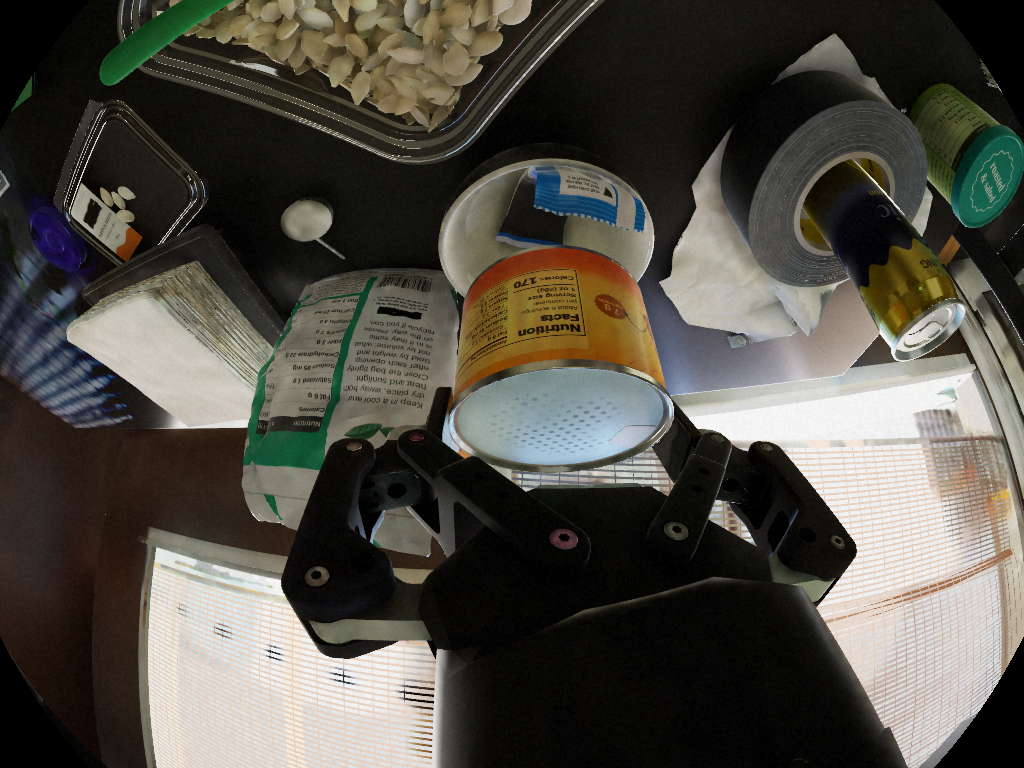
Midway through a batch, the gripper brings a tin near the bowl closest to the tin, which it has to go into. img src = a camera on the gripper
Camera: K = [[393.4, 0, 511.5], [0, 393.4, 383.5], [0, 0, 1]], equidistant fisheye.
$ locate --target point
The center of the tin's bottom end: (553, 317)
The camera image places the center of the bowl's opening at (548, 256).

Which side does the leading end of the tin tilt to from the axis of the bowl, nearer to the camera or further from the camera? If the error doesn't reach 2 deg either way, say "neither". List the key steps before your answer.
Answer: If it were straight, the tin would be seen about 51° from end-on
It's seen about 47° from end-on
Its back end leans 51 - 47 = 4° nearer to the camera, so its leading end points further from the camera
=> Further

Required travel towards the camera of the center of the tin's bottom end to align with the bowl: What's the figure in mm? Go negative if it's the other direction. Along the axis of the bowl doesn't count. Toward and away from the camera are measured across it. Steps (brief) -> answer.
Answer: Leading end at (553, 317), bowl at (548, 256)
Gap along the axis ≈ 42.6 mm
Pushed straight in, it lands at (546, 256)
Its miss has a component of 0.1 px further from the camera
Scale that way ≈ 1.38 px/mm
Offset = 0.1 / 1.38 = 0.1 mm
=> 0.1

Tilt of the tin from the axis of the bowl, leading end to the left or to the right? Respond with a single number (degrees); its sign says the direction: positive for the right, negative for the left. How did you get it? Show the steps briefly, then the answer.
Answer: Leading end at (553, 317)
50 mm back along its center line: (560, 411)
If it were straight, that would be at (562, 415)
The difference has a component of 2.0 px to the left
At about 2.53 px/mm, that's 2.0 / 2.53 = 0.8 mm
Its back end leans asin(0.8 / 50) = 1° that way, so its leading end points to the right
=> 1

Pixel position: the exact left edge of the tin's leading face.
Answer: (465, 326)

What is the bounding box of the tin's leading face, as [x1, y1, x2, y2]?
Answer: [463, 244, 642, 369]

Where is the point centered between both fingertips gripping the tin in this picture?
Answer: (550, 397)

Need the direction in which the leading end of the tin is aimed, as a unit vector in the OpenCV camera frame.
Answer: [0.01, -0.84, 0.55]
